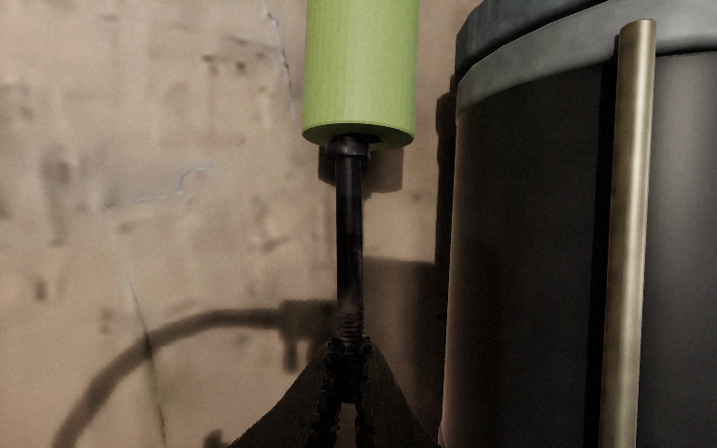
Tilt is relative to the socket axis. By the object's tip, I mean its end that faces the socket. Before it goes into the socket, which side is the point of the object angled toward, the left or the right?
It's angled toward the left.
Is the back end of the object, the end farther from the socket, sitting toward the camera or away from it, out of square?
Toward the camera
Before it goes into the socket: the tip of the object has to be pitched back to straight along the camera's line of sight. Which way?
Toward the lens
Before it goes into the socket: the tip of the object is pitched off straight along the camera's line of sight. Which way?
Away from the lens
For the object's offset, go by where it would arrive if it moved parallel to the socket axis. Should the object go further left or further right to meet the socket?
right
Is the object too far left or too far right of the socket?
left
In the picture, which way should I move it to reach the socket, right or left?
right
